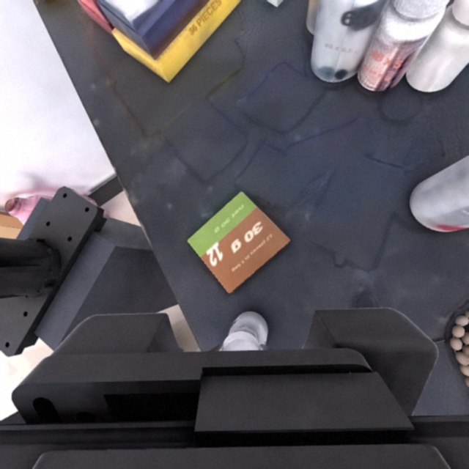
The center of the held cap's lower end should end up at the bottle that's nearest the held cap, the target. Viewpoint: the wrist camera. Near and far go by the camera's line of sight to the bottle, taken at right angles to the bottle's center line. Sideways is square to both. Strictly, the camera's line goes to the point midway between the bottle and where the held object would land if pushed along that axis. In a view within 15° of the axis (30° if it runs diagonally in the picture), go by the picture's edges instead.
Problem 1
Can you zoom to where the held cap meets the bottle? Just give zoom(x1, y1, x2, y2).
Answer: zoom(190, 290, 290, 390)
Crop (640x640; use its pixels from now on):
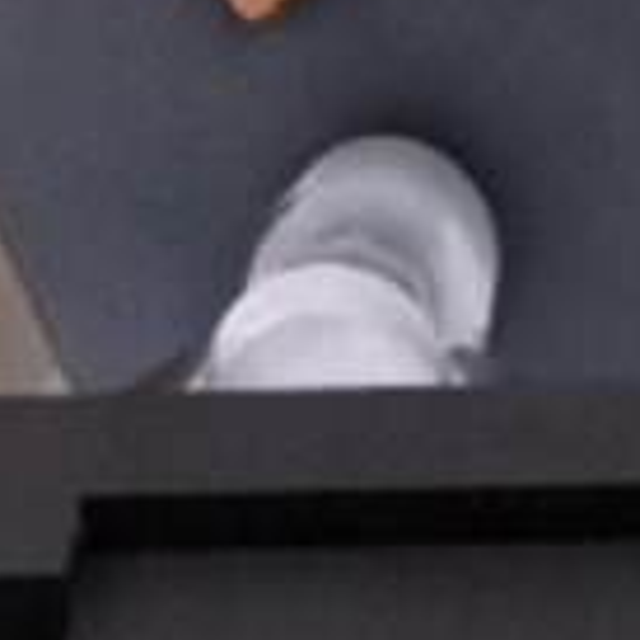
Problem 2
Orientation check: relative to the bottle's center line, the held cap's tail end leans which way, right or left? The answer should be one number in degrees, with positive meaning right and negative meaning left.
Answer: 14
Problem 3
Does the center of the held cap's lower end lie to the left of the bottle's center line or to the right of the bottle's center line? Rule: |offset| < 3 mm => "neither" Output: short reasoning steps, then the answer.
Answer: Leading end at (326, 377), bottle at (345, 345)
Gap along the axis ≈ 11.6 mm
Pushed straight on, it lands at (342, 340)
Its miss has a component of 4.4 px left
Scale that way ≈ 8.66 px/mm
Offset = 4.4 / 8.66 = 0.5 mm
So: neither
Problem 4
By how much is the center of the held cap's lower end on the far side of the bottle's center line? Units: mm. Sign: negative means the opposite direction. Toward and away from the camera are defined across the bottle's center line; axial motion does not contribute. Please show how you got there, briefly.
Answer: Leading end at (326, 377), bottle at (345, 345)
Gap along the axis ≈ 11.6 mm
Pushed straight on, it lands at (342, 340)
Its miss has a component of 3.0 px to the near side
Scale that way ≈ 8.63 px/mm
Offset = 3.0 / 8.63 = 0.3 mm
So: -0.3
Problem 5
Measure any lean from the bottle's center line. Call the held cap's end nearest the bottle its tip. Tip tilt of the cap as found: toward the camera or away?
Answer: As found, the tip is tilted 6° toward the camera.
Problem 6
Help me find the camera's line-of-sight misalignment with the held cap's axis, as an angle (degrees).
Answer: 31
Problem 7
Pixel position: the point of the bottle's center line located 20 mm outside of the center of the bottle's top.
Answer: (316, 414)
